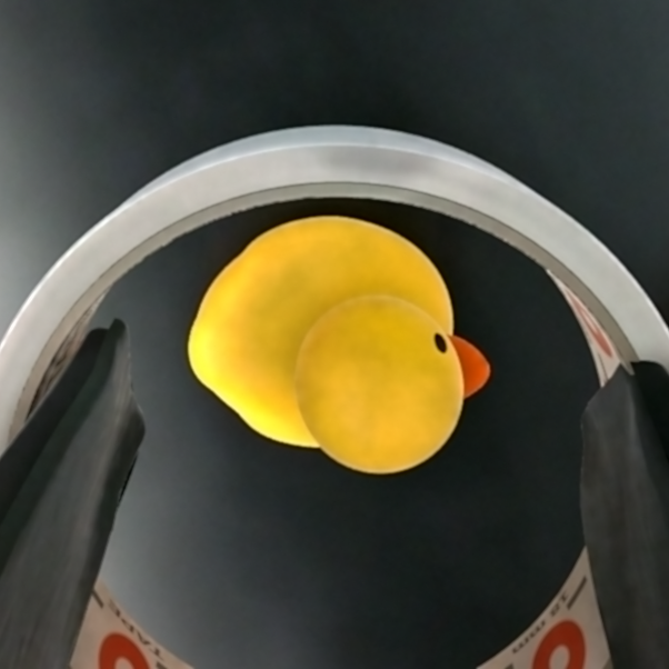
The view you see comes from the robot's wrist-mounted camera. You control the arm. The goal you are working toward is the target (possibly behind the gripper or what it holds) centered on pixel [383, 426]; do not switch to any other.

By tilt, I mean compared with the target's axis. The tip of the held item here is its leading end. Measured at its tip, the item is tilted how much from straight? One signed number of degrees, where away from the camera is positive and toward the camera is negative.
+6°
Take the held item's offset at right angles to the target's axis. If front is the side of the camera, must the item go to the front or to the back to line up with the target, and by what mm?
To the back, 4.8 mm.
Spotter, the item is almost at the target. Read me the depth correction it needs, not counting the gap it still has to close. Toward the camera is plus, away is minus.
-4.8 mm
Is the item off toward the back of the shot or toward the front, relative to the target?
Toward the front
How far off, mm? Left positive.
6.9 mm
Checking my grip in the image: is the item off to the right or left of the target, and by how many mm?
Left, 6.9 mm
